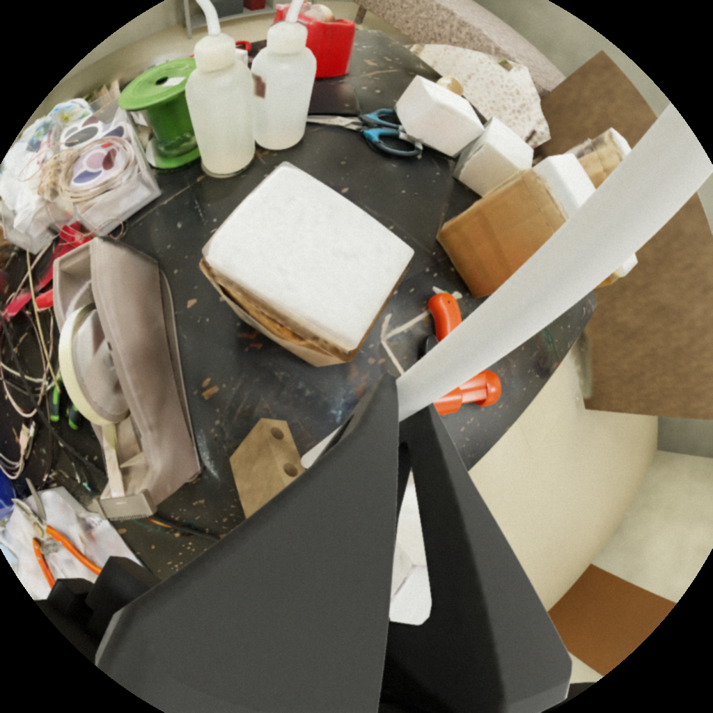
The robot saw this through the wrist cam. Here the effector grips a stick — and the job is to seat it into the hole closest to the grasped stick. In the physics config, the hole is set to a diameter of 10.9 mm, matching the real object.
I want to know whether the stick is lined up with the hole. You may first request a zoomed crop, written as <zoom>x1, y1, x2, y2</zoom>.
<zoom>260, 410, 360, 510</zoom>
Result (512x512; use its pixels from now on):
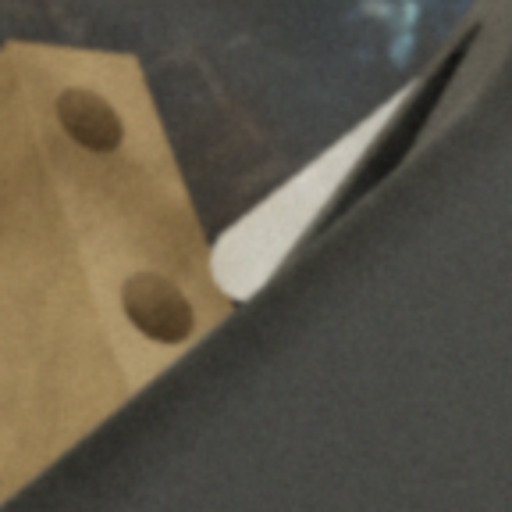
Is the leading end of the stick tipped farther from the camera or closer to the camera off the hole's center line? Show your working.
If it were straight, the stick would be seen about 49° from end-on
It's seen about 15° from end-on
Its rear end leans 49 - 15 = 34° closer to the camera, so its leading end points farther from the camera
Answer: farther
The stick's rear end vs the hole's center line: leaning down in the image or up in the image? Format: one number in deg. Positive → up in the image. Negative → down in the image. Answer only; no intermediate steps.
-2
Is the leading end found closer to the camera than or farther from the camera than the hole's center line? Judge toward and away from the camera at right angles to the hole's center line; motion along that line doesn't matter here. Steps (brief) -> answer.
Leading end at (248, 264), hole at (157, 307)
Gap along the axis ≈ 10.4 mm
Pushed straight in, it lands at (205, 302)
Its miss has a component of 38.7 px farther from the camera
Scale that way ≈ 5.14 px/mm
Offset = 38.7 / 5.14 = 7.5 mm
Answer: farther
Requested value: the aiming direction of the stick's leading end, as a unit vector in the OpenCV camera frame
[-0.37, 0.47, 0.80]
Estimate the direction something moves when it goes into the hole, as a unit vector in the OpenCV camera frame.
[-0.64, 0.69, 0.32]
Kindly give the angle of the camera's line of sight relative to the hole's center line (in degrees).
45
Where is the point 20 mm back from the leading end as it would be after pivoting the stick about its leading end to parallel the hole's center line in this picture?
(338, 182)
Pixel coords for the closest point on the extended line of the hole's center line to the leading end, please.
(199, 268)
